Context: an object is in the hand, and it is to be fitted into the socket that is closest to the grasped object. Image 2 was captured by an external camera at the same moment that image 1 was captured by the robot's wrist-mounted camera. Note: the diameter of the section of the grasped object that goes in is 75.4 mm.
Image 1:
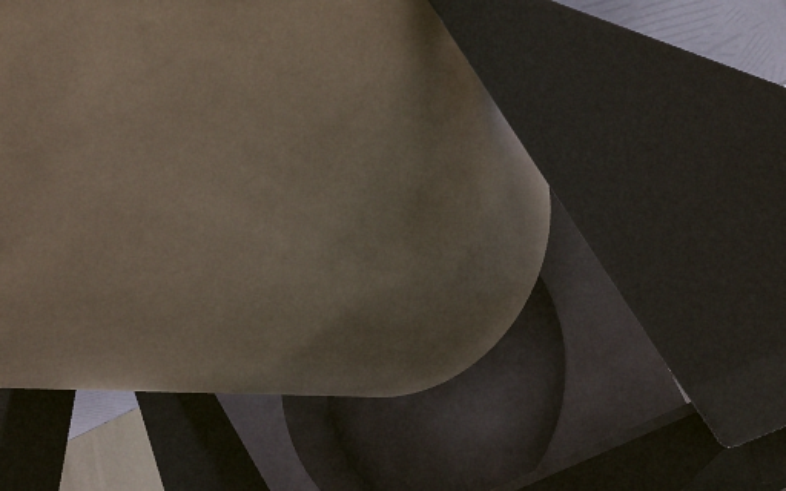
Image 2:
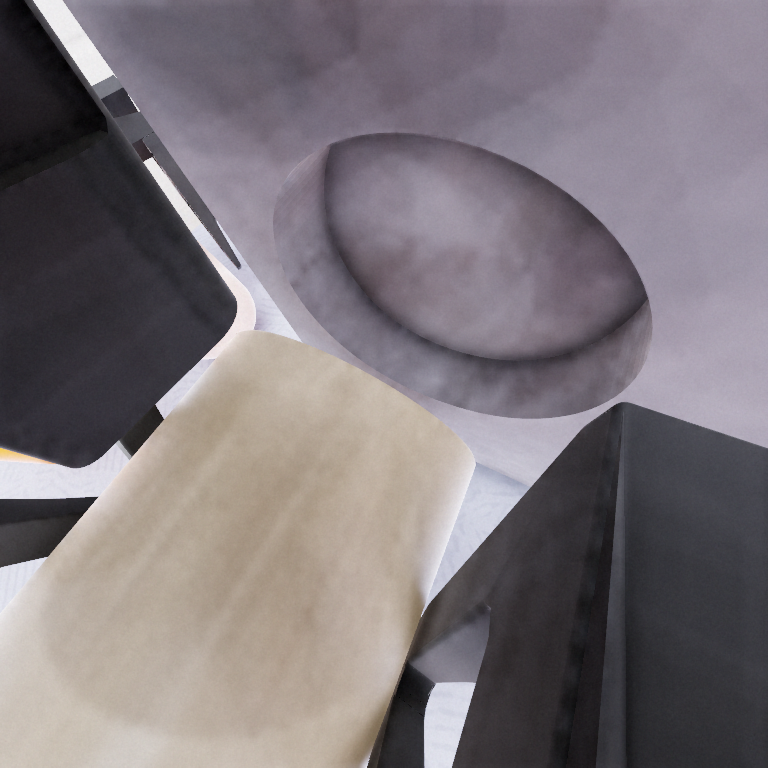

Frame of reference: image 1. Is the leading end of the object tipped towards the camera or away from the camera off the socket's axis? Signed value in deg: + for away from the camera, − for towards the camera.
+1
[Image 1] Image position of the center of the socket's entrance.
x=405, y=362
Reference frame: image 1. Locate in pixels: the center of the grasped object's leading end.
x=388, y=228
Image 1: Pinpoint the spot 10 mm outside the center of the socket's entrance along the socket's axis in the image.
x=383, y=358
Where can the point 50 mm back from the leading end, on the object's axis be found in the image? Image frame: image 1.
x=229, y=144
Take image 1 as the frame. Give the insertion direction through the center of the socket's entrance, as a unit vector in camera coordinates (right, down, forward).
[0.50, 0.25, 0.83]
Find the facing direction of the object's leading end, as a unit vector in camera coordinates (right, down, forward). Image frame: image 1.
[0.50, 0.24, 0.83]
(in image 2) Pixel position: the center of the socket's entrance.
x=425, y=333
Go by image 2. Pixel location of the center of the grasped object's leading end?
x=355, y=408
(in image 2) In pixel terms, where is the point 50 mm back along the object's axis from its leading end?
x=255, y=582
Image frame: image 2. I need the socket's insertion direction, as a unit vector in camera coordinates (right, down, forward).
[0.45, -0.83, 0.32]
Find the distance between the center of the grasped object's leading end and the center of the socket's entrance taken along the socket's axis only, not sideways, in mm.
17.4 mm
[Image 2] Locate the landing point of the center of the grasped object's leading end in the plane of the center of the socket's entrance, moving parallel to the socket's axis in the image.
x=381, y=361
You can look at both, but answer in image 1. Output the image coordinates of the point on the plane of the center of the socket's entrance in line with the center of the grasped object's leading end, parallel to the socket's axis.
x=423, y=247
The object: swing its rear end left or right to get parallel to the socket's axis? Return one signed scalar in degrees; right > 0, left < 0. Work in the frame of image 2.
0
